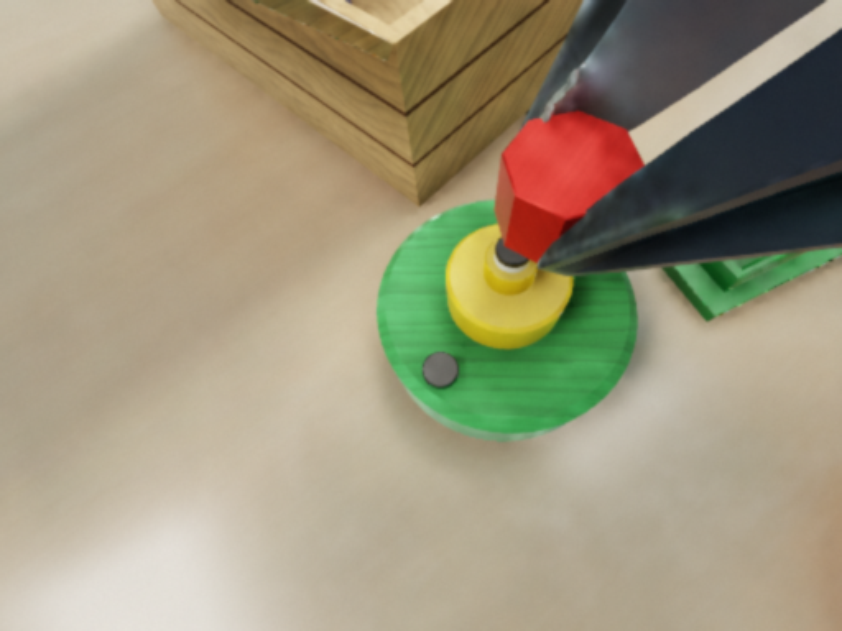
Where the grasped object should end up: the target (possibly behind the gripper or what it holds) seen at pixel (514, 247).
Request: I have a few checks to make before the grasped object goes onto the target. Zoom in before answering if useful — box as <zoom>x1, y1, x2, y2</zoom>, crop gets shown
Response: <zoom>450, 150, 640, 340</zoom>
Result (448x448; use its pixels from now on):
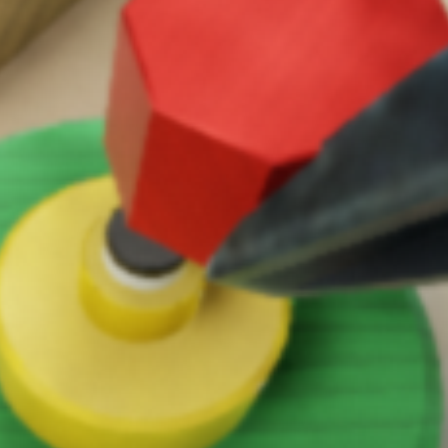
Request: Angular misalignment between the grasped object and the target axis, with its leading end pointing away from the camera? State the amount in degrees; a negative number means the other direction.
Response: 0
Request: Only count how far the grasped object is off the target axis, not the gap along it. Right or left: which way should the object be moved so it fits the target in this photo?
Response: left
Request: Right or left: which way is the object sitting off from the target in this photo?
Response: right
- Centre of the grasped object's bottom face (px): [239, 163]
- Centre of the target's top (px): [151, 231]
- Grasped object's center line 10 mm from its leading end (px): [271, 76]
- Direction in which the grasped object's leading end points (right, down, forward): [0.09, 0.38, 0.92]
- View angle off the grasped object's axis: 38°
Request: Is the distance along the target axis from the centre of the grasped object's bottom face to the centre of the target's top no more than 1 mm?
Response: No
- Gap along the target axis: 10 mm
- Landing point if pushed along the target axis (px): [215, 233]
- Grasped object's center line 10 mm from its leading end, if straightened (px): [270, 75]
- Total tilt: 1°
